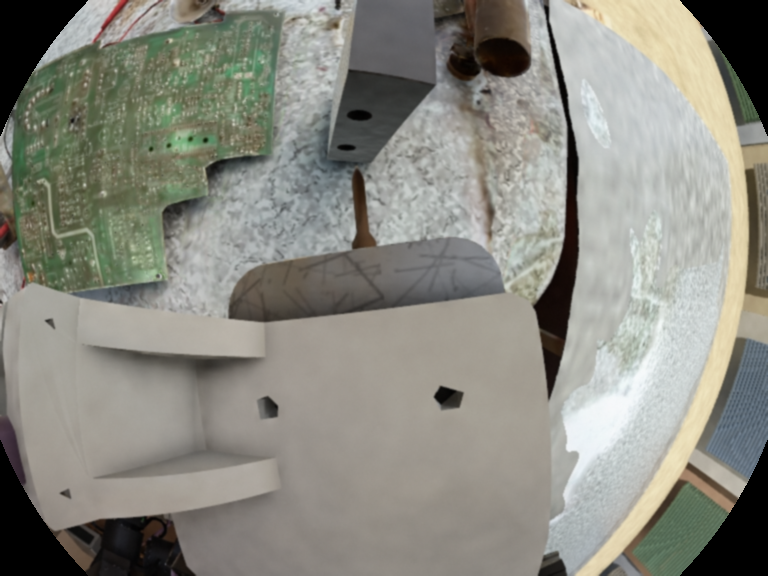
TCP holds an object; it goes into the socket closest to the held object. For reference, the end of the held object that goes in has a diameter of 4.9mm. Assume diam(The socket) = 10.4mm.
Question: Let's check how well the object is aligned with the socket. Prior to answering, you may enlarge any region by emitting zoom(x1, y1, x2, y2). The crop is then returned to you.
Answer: zoom(300, 60, 440, 200)
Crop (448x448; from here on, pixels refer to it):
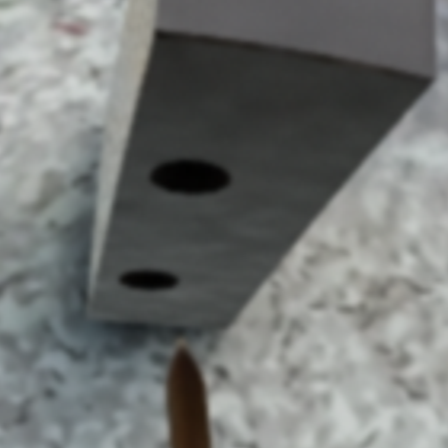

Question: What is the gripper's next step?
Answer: Tilt the object's back end 8 degrees left, pivoting on its leading end. Then push it straight in.

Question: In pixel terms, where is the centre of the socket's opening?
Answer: [190, 177]

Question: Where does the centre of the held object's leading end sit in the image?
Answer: [180, 330]

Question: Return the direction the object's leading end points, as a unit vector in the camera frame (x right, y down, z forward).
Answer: [-0.10, -0.98, -0.14]

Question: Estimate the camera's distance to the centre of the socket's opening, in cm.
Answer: 12.4 cm

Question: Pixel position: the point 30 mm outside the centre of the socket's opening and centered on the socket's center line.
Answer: [176, 395]

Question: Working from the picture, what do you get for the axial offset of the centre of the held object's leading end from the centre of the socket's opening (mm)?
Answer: 21.5 mm

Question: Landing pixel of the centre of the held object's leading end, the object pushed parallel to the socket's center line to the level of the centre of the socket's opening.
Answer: [190, 177]

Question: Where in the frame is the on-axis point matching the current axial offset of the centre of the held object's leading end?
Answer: [180, 330]
